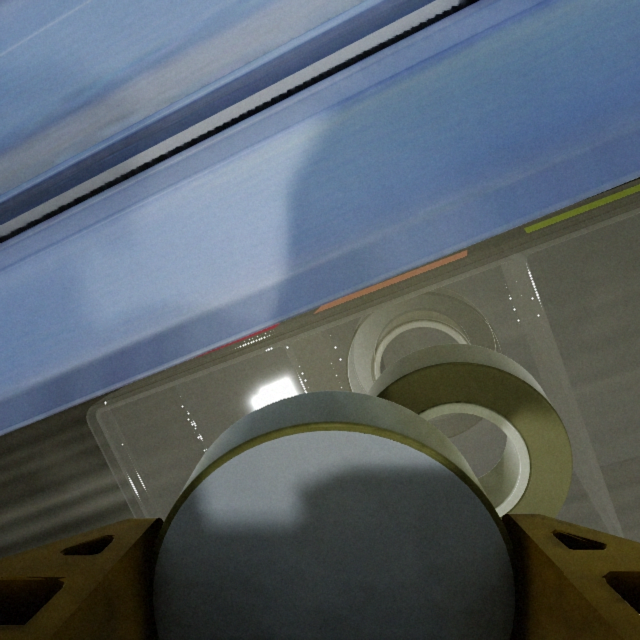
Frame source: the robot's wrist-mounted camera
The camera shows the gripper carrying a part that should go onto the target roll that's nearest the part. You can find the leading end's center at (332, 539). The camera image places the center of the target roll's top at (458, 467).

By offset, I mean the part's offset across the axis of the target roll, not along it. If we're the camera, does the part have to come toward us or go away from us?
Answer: away from us
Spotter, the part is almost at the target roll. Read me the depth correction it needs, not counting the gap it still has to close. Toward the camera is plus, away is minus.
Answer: -8.1 mm
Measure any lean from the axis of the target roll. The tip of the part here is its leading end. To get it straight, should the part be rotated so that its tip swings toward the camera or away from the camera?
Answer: Toward the camera
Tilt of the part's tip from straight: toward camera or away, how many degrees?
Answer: Away, 5°
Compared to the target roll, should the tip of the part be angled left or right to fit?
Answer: Right.
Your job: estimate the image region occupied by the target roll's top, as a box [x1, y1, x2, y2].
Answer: [350, 363, 573, 562]
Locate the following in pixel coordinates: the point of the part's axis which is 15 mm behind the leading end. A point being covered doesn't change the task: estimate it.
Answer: (332, 590)
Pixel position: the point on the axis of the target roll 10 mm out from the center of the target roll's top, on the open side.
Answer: (462, 487)
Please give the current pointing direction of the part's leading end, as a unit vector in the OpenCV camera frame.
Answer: [0.02, -0.14, 0.99]
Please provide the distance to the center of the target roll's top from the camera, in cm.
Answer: 15.2 cm
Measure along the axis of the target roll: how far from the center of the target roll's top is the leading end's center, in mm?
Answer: 46.4 mm
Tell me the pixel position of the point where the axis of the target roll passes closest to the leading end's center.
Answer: (478, 593)
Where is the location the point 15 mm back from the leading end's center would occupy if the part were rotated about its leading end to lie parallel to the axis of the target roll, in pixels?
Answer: (319, 597)
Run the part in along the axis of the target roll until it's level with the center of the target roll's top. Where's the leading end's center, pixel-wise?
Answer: (357, 431)
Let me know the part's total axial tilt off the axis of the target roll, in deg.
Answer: 9 degrees
